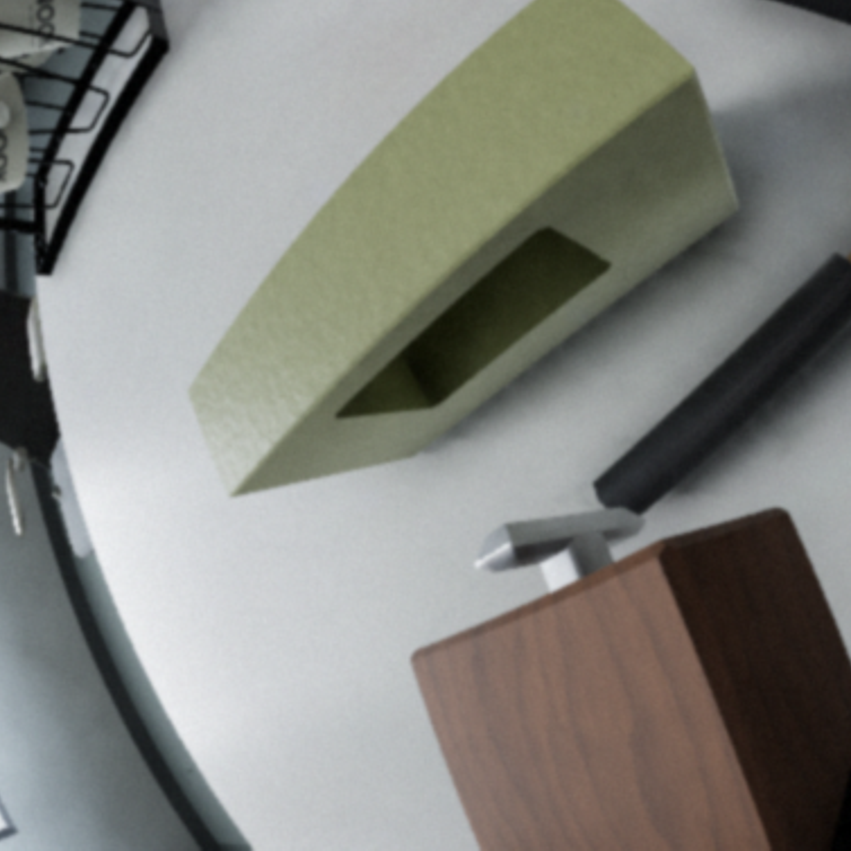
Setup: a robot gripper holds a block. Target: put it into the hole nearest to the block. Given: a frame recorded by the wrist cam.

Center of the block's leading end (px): [560, 520]
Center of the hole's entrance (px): [476, 336]
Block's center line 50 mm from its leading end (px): [683, 838]
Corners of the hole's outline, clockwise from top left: [330, 419], [544, 223], [614, 265], [435, 407]
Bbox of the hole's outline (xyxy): [330, 223, 614, 419]
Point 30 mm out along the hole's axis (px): [560, 474]

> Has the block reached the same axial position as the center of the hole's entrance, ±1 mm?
No
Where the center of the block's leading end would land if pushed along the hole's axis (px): [436, 313]

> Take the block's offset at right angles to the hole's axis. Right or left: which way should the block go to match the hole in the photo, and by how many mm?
Right, 3.8 mm

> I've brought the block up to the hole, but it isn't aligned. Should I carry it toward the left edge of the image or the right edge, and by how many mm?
The right edge, 3.8 mm

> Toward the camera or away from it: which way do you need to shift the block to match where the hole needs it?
Away

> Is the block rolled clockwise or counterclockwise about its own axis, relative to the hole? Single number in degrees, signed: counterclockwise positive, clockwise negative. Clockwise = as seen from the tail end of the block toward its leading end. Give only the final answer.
+14

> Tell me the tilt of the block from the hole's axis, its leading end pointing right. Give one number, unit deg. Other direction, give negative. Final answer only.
+10

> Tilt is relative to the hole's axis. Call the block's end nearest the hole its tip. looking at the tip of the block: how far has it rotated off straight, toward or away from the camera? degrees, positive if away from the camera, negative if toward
+12°
